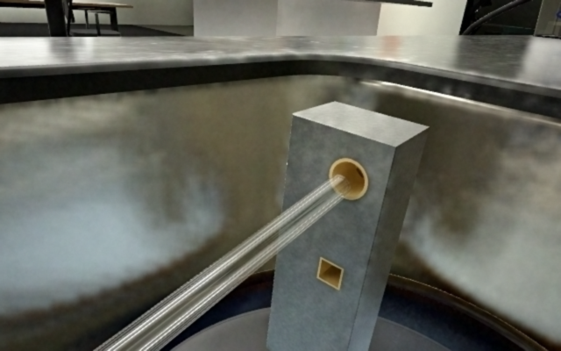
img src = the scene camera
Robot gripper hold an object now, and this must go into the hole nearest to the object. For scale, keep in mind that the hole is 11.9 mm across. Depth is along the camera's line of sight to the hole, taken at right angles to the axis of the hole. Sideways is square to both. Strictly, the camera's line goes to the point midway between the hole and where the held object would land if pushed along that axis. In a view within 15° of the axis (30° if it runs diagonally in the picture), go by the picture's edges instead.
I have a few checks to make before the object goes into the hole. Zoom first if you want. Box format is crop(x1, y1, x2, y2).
crop(310, 140, 410, 240)
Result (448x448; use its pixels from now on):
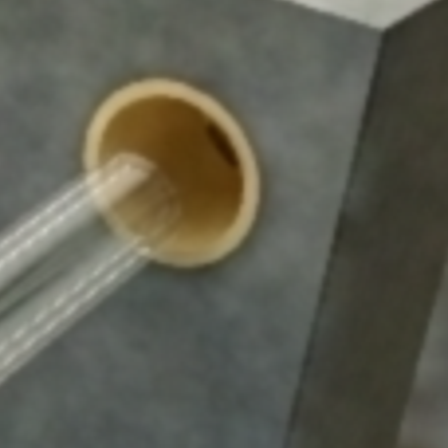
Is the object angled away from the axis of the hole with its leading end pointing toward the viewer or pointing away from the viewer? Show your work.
If it were straight, the object would be seen about 35° from end-on
It's seen about 43° from end-on
Its back end leans 43 - 35 = 8° away from the viewer, so its leading end points toward the viewer
So: toward
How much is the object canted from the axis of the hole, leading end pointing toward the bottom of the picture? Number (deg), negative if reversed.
-4
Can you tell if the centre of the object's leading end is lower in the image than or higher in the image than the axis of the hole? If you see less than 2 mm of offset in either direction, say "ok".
ok
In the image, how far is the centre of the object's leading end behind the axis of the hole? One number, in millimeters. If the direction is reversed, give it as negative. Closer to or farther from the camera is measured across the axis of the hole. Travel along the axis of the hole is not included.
+3.1
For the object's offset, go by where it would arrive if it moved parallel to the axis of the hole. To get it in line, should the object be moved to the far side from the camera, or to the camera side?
To the camera side, 3.1 mm.
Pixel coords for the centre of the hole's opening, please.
x=168, y=174
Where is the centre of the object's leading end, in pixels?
x=137, y=200
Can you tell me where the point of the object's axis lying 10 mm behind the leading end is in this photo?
x=59, y=260
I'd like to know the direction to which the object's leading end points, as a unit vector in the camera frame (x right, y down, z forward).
[0.65, -0.40, 0.65]
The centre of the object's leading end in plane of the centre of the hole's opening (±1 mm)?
yes
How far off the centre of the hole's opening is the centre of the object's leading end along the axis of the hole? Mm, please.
0.7 mm
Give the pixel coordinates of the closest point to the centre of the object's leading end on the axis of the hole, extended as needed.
x=163, y=177
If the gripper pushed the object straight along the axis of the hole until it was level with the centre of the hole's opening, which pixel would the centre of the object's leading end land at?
x=142, y=197
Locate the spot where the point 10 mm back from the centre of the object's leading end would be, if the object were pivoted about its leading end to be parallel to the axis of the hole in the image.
x=65, y=244
